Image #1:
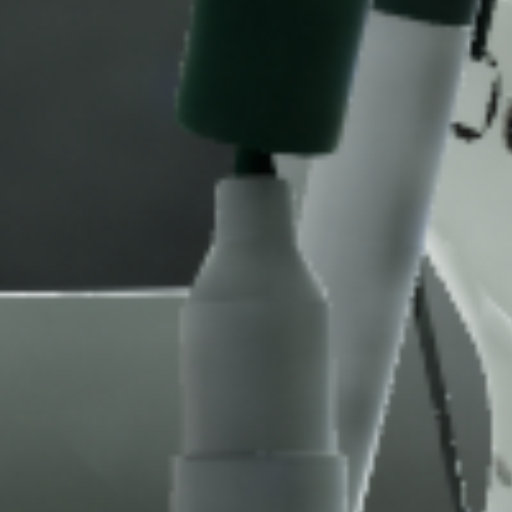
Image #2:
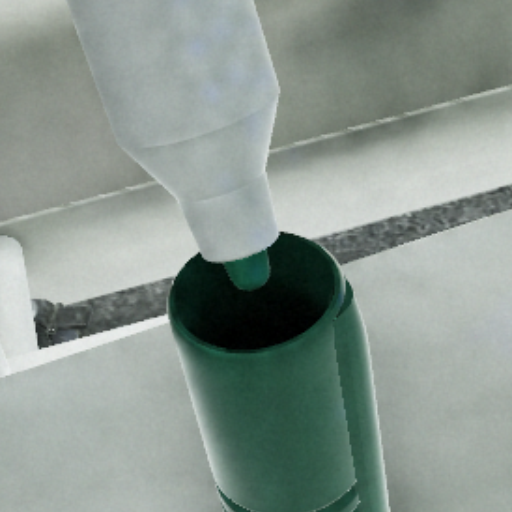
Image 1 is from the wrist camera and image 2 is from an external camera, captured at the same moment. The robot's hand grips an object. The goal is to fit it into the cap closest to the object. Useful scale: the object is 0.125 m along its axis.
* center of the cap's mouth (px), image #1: [255, 134]
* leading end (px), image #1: [253, 140]
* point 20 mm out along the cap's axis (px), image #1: [219, 331]
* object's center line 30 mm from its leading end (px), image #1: [260, 455]
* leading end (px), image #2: [254, 287]
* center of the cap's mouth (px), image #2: [254, 290]
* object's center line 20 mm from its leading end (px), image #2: [183, 67]
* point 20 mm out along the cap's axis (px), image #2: [220, 106]
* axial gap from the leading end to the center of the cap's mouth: 0.6 mm
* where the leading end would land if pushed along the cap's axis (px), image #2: [255, 292]
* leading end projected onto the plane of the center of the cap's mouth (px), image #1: [254, 133]
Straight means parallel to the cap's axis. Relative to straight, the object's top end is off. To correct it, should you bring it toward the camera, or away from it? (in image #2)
toward
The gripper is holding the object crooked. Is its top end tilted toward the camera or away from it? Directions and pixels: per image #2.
away
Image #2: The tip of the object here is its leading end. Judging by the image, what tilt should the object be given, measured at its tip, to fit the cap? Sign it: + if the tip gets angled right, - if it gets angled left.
-7.3°
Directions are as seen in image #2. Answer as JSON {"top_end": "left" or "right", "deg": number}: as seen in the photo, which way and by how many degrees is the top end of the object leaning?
{"top_end": "left", "deg": 7.3}
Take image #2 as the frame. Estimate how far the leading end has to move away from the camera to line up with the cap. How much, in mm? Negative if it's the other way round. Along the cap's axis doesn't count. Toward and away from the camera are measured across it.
0.2
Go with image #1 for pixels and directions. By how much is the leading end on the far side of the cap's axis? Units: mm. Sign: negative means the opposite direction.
0.2
